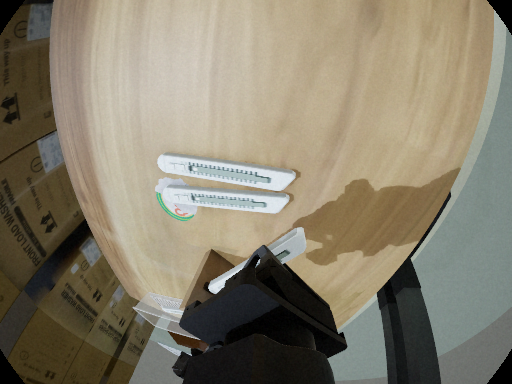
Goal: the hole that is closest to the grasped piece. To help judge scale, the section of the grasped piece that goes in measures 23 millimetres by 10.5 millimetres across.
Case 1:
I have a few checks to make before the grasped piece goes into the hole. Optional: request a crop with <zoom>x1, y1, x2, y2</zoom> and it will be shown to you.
<zoom>160, 250, 260, 350</zoom>
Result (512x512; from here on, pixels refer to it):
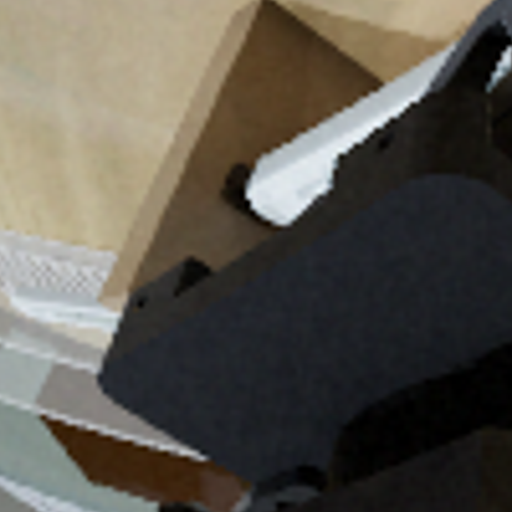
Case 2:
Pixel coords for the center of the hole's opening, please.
(264,202)
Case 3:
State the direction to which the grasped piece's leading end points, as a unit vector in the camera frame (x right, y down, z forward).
[-0.66, 0.58, 0.47]
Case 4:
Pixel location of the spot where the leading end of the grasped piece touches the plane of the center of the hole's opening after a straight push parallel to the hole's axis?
(259,207)
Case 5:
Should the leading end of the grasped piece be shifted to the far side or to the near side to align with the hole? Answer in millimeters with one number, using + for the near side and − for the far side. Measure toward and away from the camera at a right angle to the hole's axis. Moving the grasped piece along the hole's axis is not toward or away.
-2
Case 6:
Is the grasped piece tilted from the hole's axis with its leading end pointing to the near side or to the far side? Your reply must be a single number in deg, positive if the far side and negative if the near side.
0
